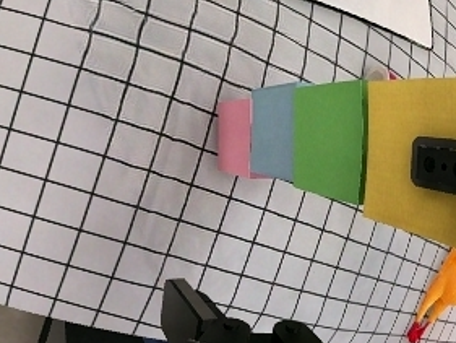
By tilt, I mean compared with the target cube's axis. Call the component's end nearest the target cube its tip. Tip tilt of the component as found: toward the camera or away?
As found, the tip is tilted 5° toward the camera.
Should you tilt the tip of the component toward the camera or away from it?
away
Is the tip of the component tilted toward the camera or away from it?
toward
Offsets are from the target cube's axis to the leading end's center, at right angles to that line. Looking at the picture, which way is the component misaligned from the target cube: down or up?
Down
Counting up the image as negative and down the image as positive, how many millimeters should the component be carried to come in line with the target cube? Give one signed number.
-3 mm
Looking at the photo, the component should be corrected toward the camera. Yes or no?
No
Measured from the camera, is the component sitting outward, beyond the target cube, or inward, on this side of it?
Inward
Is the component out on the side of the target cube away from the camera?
No
